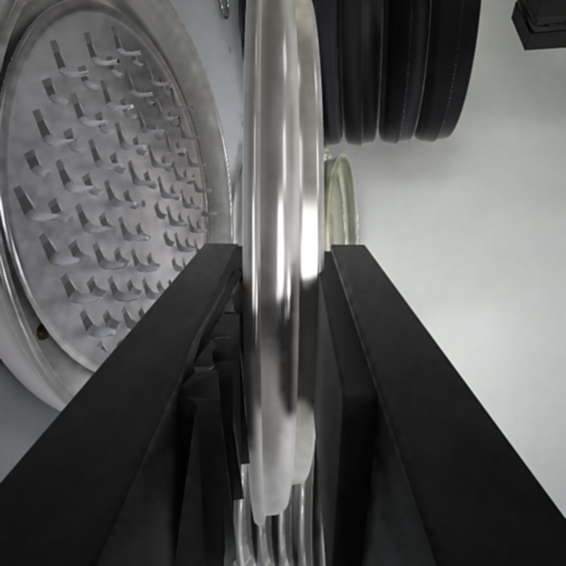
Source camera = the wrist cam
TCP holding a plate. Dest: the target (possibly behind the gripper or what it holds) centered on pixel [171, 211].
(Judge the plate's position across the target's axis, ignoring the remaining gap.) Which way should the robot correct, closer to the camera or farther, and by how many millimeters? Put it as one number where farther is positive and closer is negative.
+7.7 mm

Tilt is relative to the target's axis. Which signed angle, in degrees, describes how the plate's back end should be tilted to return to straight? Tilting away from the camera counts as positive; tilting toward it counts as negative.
-12°

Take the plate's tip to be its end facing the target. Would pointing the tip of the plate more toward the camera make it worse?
Yes

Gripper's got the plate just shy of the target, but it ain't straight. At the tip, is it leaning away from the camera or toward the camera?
Toward

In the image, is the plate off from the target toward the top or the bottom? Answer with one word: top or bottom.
bottom

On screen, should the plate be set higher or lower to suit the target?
higher

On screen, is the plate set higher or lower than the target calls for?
lower
